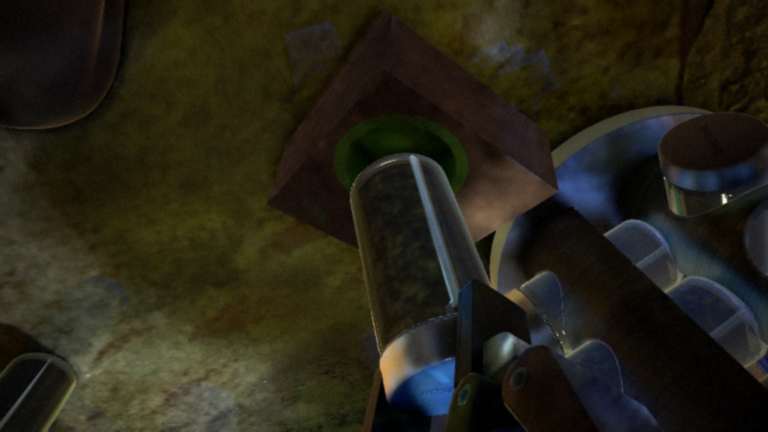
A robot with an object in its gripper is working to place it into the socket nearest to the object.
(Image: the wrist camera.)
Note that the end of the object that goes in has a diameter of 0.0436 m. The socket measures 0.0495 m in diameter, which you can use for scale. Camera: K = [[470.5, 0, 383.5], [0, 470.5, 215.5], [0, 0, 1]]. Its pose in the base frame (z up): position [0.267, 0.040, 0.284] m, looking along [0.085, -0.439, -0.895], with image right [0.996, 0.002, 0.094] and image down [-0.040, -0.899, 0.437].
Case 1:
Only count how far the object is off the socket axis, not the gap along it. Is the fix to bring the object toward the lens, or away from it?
Toward the lens, 5.9 mm.
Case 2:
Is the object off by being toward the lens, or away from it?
Away from the lens, 5.9 mm.
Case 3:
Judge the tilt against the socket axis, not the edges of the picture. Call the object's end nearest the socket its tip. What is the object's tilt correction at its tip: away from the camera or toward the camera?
The tip needs 4° toward the camera.
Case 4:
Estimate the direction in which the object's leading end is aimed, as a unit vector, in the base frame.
[-0.10, 0.35, -0.93]
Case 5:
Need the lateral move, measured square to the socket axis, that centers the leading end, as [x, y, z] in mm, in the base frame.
[0.2, 5.3, 2.5]
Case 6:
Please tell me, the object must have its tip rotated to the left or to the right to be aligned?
To the right.
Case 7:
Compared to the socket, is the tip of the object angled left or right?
Left.
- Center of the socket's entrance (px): (400, 168)
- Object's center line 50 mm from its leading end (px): (424, 280)
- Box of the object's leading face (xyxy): [350, 151, 444, 221]
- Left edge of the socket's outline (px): (344, 163)
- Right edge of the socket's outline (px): (455, 173)
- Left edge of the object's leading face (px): (350, 193)
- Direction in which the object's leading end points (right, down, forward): [-0.18, -0.72, 0.67]
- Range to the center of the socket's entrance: 21.0 cm
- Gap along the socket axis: 7.0 mm
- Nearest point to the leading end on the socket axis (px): (399, 179)
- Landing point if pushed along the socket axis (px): (398, 177)
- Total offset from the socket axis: 5.9 mm
